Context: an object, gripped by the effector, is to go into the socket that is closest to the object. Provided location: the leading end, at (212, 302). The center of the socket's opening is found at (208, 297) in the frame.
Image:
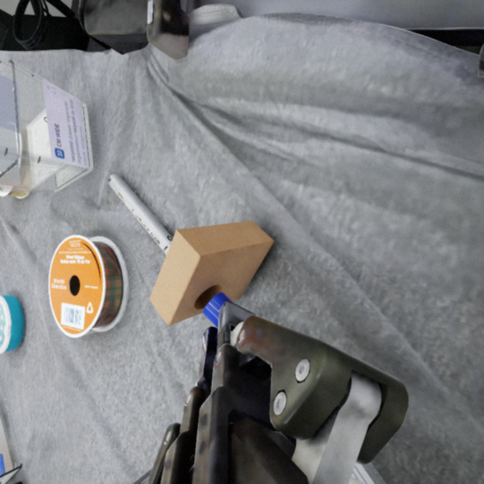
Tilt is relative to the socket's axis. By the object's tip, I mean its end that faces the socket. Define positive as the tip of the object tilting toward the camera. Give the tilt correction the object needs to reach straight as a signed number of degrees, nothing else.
-8
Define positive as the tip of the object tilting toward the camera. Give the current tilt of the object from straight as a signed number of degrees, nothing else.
8
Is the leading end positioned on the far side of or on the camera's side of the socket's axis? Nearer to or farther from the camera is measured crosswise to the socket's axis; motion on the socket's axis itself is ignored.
camera's side
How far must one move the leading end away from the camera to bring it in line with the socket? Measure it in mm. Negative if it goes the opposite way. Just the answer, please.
+7
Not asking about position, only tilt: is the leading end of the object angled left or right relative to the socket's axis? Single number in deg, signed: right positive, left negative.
-6
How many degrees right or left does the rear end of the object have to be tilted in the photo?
6° left.
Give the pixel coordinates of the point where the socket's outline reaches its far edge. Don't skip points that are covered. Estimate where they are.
(212, 302)
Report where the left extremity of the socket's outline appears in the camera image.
(195, 308)
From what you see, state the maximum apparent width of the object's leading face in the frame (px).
29 px
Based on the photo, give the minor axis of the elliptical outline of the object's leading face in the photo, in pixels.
7 px
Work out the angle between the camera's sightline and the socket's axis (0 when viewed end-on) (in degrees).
66°
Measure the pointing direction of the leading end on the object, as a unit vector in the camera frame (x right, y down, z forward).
[-0.73, -0.61, 0.30]
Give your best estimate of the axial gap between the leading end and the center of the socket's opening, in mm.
8 mm
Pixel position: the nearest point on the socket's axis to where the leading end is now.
(215, 306)
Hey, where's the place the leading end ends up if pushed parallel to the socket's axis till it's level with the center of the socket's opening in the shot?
(205, 293)
